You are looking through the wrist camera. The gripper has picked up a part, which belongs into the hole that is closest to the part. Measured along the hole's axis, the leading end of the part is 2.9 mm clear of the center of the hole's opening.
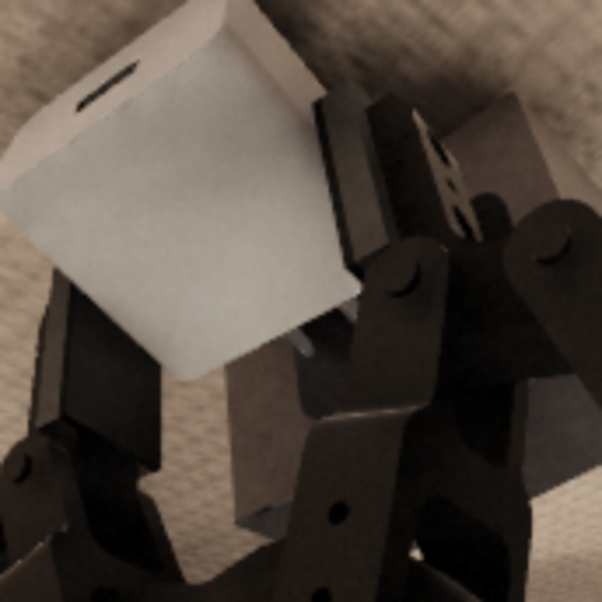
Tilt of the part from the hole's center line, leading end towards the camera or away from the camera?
towards

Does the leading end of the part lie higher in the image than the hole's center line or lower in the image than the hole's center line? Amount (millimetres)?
11.3 mm lower

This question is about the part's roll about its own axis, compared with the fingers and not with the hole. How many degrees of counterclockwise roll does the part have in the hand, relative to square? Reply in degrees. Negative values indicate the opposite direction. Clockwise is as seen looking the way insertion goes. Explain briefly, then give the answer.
Across its leading end, its midline runs from [307, 356] to [370, 323]
Square in the fingers, that would run from [307, 356] to [370, 323]
So it's rolled about 0°
Answer: 0

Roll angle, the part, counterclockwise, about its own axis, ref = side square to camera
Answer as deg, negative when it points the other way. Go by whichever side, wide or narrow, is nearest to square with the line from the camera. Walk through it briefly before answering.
Across its leading end, its midline runs from [307, 356] to [370, 323]
Square to the camera, that would run from [310, 366] to [366, 314]
So it's rolled about 27° clockwise
Answer: -27

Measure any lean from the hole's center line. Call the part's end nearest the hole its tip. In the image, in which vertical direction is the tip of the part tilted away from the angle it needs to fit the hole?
Down

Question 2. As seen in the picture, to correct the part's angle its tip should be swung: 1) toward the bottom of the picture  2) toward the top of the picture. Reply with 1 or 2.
2

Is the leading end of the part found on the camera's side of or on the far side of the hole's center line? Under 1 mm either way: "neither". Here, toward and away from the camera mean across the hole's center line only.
far side

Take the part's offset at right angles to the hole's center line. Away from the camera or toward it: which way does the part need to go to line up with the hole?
toward

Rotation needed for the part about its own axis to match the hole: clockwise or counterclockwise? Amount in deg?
2 degrees clockwise
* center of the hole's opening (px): [401, 308]
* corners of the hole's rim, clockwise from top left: [288, 312], [497, 181], [540, 301], [303, 430]
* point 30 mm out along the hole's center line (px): [296, 233]
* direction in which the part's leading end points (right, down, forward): [0.62, 0.69, 0.36]
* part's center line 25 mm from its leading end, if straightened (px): [248, 283]
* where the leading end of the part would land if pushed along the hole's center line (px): [348, 346]
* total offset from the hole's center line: 12.8 mm
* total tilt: 14 degrees
